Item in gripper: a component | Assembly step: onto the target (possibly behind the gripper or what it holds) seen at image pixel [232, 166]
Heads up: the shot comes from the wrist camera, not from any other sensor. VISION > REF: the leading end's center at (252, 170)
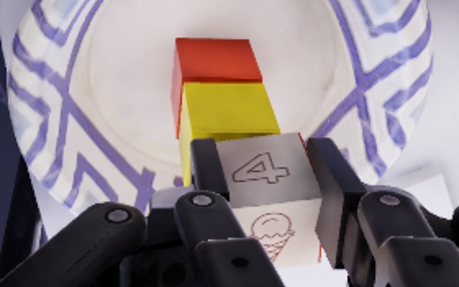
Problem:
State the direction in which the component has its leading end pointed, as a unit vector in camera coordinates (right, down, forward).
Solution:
[-0.04, -0.63, 0.78]
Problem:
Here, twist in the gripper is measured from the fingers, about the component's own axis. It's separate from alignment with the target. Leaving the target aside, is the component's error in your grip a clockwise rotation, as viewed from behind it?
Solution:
No
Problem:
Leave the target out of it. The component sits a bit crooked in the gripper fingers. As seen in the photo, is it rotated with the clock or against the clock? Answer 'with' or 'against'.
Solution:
against
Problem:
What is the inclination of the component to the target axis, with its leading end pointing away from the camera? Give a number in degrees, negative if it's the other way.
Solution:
+1
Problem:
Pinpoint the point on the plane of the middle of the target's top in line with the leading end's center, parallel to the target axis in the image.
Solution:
(247, 155)
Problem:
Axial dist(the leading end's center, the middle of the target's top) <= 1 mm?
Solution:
No
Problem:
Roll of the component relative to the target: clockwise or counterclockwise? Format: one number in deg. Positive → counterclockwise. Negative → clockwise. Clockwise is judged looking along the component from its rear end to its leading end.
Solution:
+9
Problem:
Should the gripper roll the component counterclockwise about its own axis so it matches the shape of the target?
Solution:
No
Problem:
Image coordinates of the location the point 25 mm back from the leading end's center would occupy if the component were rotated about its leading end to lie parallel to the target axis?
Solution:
(268, 229)
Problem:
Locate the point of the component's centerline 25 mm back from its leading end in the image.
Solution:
(267, 228)
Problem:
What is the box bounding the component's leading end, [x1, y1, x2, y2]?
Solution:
[202, 130, 299, 207]
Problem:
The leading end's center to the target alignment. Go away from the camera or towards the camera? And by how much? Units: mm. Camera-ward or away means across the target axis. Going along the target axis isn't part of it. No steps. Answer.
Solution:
Away, 3.4 mm
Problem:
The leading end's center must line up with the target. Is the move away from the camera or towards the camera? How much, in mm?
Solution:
Away, 3.4 mm
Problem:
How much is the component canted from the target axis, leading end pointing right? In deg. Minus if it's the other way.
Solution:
0
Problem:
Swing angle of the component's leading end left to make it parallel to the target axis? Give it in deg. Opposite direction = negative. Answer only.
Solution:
0
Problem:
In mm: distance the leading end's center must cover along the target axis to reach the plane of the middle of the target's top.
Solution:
7.6 mm
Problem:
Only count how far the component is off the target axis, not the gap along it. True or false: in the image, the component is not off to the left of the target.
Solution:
True
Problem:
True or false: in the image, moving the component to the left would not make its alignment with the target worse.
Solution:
True
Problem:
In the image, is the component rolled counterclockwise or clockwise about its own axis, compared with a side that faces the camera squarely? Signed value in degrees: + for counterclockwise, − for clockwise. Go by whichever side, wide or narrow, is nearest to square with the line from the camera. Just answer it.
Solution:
-10
